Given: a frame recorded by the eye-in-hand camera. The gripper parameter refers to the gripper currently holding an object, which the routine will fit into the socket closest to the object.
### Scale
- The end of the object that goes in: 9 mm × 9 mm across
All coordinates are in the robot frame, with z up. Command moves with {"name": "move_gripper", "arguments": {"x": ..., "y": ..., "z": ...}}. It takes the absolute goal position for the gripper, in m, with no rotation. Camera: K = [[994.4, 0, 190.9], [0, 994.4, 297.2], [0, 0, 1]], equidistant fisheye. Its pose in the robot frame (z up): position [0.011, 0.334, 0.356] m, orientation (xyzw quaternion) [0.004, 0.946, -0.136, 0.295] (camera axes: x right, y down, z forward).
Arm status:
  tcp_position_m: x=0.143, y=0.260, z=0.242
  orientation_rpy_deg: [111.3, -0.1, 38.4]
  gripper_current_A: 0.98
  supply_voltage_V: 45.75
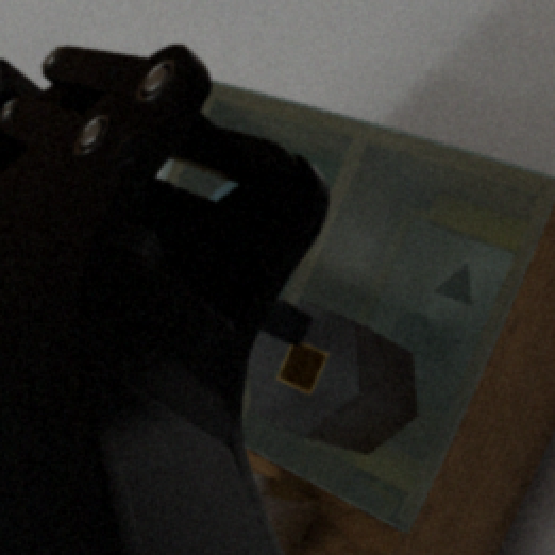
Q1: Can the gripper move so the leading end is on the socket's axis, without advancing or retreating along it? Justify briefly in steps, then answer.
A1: Now at x=0.143, y=0.260, z=0.242
Move by x=0.003, y=0.009, z=0.000
x: 0.143 + 0.003 = 0.146
y: 0.260 + 0.009 = 0.269
z: 0.242 + 0.000 = 0.242
=> {"name": "move_gripper", "arguments": {"x": 0.146, "y": 0.269, "z": 0.242}}
